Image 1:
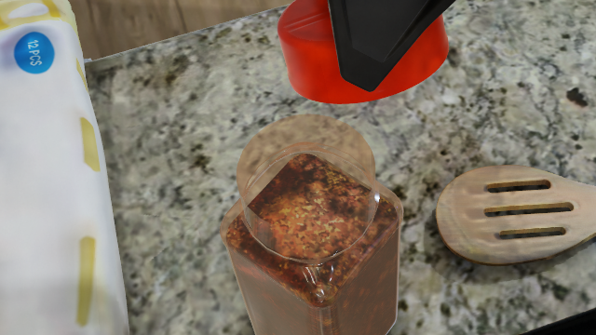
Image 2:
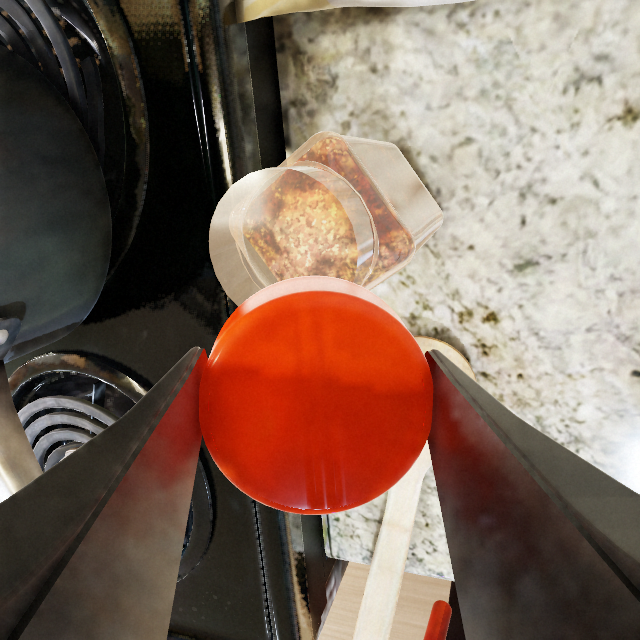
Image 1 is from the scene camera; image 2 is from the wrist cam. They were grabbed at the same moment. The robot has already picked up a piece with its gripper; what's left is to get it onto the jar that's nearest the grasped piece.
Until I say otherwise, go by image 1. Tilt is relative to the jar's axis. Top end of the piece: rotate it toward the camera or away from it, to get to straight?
Toward

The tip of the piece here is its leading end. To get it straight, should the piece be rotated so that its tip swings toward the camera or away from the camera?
Away from the camera

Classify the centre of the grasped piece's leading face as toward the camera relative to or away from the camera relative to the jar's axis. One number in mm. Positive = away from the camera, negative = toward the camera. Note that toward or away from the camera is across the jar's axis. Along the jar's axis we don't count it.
26.7

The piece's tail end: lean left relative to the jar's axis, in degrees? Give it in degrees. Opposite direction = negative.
9.2

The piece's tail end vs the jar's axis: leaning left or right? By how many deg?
left, 9.2 deg
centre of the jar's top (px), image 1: [305, 169]
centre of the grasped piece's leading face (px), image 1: [367, 60]
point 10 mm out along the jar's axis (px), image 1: [303, 153]
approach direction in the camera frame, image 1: [0.08, 0.55, 0.83]
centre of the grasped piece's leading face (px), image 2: [313, 379]
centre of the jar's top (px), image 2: [279, 251]
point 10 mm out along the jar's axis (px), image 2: [265, 257]
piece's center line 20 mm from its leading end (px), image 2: [318, 408]
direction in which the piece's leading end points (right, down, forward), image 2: [-0.06, -0.22, 0.97]
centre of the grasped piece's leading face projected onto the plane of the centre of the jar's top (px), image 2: [342, 347]
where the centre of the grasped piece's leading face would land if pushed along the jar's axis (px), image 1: [368, 106]
